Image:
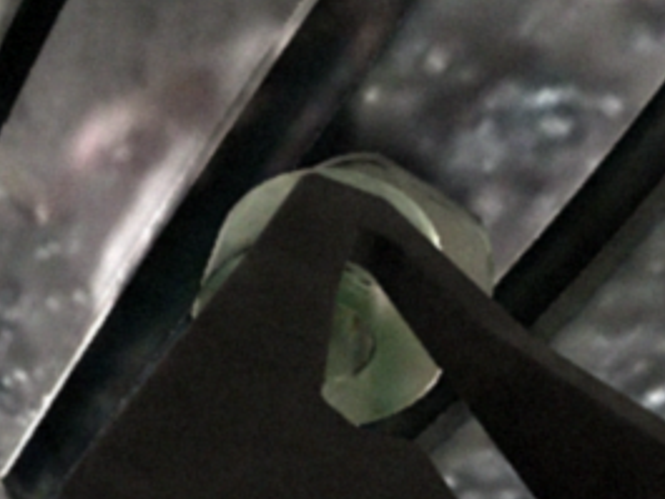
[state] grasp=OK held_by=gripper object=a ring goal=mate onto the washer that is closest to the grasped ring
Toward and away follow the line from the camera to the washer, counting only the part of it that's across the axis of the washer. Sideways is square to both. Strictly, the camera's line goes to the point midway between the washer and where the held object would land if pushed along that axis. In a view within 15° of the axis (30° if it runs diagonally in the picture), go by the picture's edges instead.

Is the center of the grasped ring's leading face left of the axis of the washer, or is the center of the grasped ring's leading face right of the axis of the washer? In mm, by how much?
7.8 mm left
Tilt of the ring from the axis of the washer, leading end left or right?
Left
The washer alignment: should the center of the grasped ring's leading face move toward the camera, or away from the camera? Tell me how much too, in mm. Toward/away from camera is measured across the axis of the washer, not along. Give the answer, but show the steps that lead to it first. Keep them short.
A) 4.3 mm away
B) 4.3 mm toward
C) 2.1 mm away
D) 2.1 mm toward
Leading end at [328, 266], washer at [371, 277]
Gap along the axis ≈ 8.5 mm
Pushed straight on, it lands at [339, 249]
Its miss has a component of 9.8 px toward the camera
Scale that way ≈ 4.78 px/mm
Offset = 9.8 / 4.78 = 2.1 mm
Answer: C
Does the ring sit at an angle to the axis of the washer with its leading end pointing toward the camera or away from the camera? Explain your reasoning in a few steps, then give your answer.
Leading end at [328, 266]
10 mm back along its center line: [324, 301]
If it were straight, that would be at [314, 289]
The difference has a component of 7.2 px away from the camera
At about 5.28 px/mm, that's 7.2 / 5.28 = 1.4 mm
Its tail end leans asin(1.4 / 10) = 8° that way, so its leading end points toward the camera
Answer: Toward
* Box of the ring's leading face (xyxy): [217, 166, 442, 350]
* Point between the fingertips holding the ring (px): [290, 292]
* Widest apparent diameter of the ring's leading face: 225 px
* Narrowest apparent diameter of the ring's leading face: 182 px
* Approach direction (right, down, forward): [0.26, -0.18, 0.95]
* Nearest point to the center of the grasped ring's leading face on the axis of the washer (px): [362, 296]
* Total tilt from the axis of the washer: 16 degrees
